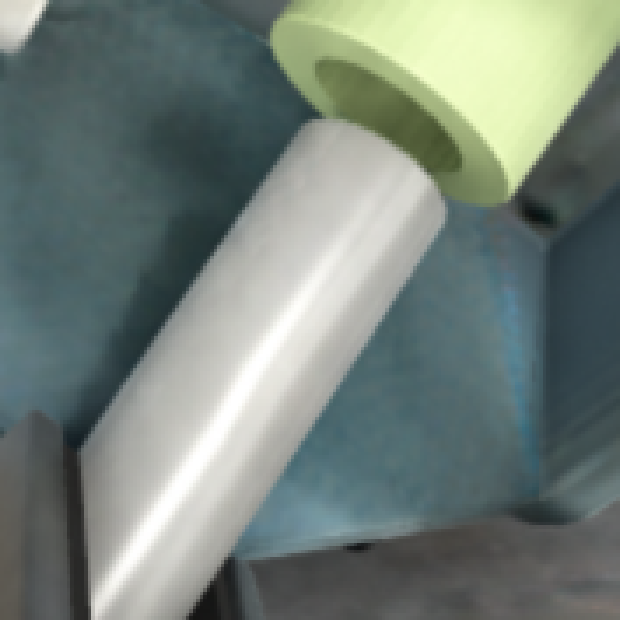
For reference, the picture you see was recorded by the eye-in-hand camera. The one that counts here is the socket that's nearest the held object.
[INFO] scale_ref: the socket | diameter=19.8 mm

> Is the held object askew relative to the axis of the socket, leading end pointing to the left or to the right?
Left

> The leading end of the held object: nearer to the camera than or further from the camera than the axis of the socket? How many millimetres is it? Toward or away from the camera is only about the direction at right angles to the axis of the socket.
Further, 1.5 mm

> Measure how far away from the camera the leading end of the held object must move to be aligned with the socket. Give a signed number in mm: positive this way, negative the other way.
-1.5

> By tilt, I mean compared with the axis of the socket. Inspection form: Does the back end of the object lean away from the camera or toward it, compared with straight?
The back end leans 6° toward the camera.

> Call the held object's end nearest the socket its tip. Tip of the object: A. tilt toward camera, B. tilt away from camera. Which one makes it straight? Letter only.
A
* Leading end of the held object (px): [376, 168]
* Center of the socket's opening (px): [387, 116]
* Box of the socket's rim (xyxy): [314, 57, 462, 172]
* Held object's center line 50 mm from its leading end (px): [125, 545]
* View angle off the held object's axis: 68°
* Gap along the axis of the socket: 5.3 mm
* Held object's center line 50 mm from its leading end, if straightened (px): [110, 535]
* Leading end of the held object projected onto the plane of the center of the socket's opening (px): [403, 132]
